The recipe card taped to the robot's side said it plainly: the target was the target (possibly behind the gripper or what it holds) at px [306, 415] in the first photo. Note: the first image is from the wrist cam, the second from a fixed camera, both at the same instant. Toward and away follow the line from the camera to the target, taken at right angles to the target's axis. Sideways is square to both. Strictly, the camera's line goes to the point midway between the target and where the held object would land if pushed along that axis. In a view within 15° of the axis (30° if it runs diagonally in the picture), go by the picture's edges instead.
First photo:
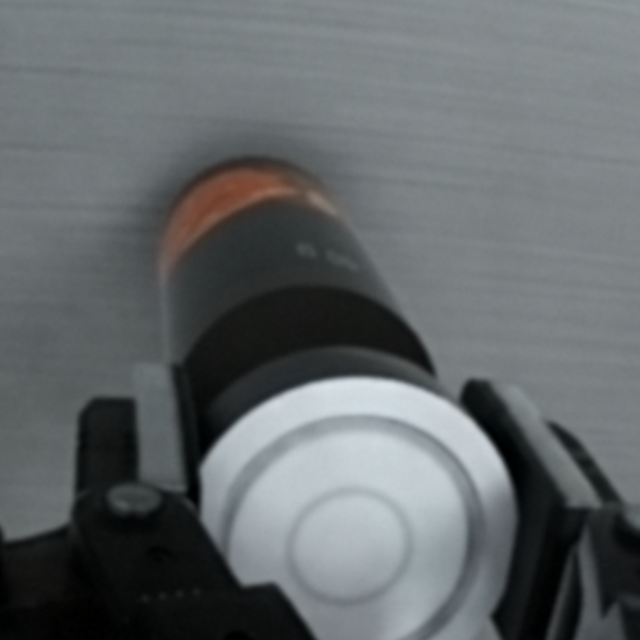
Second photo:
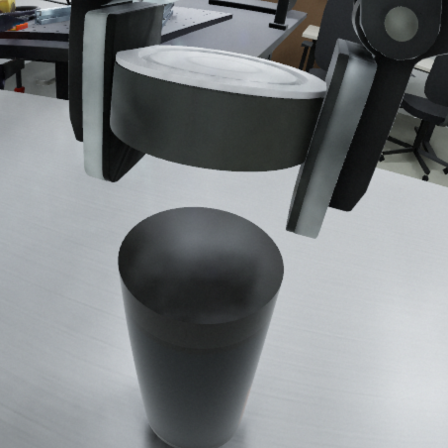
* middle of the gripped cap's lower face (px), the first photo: x=332, y=505
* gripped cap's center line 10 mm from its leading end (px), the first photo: x=346, y=538
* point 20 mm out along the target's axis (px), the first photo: x=325, y=478
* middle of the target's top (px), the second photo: x=201, y=256
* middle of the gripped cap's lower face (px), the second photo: x=213, y=126
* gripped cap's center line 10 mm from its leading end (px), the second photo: x=221, y=77
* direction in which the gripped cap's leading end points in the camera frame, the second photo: [-0.22, 0.86, 0.46]
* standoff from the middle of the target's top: 0.0321 m
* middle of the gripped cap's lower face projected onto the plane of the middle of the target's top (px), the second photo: x=200, y=248
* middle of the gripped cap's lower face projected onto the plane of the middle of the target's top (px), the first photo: x=302, y=400
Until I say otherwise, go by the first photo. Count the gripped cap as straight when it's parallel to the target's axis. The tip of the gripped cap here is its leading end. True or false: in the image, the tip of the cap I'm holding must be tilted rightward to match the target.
True
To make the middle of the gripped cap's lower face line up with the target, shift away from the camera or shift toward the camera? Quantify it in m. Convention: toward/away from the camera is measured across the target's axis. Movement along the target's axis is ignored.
away, 0.0026 m
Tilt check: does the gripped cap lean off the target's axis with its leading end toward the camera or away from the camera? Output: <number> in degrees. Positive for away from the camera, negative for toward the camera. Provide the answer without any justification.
5
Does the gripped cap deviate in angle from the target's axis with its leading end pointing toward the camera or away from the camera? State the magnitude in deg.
away, 5°
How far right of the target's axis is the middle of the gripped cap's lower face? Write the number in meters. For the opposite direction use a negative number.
0.0000
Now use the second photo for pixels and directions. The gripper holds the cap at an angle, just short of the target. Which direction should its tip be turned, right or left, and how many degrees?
Right, 2 degrees
